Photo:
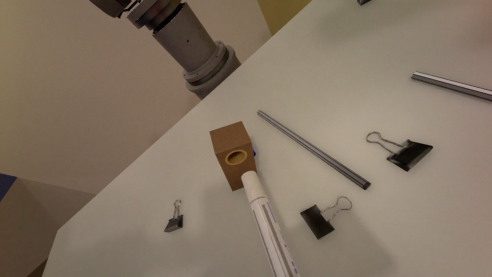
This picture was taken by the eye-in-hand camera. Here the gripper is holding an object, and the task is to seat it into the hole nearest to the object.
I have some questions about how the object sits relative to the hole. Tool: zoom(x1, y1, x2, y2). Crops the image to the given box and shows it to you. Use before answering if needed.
zoom(200, 130, 300, 230)
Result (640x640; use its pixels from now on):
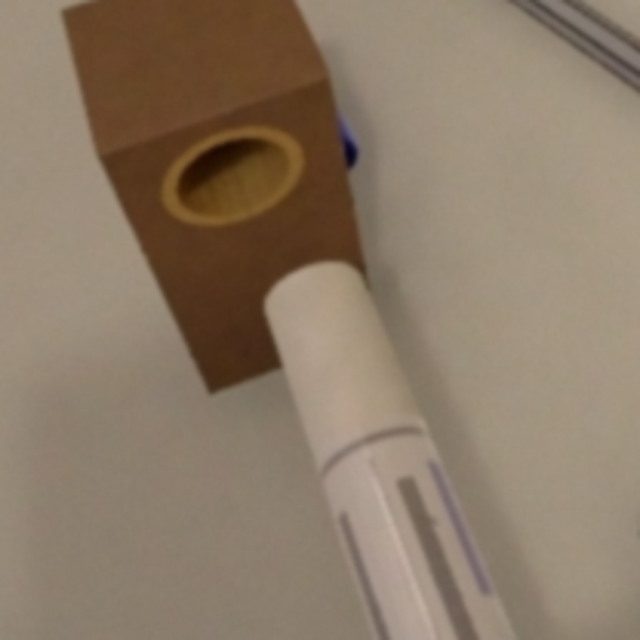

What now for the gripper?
Move the object 5.0 mm left. Then push it straight in.

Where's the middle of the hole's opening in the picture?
(233, 178)

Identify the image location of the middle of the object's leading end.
(311, 290)

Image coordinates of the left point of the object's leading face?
(263, 309)

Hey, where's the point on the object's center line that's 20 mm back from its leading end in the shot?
(359, 417)

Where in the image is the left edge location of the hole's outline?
(178, 199)

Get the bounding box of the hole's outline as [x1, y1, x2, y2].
[176, 137, 290, 216]

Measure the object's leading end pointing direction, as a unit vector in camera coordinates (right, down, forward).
[-0.30, -0.67, 0.68]

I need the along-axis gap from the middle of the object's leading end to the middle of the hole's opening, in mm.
22.9

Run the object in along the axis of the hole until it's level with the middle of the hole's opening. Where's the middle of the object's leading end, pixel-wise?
(265, 170)

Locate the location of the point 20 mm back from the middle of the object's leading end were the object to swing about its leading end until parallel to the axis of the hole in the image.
(360, 417)
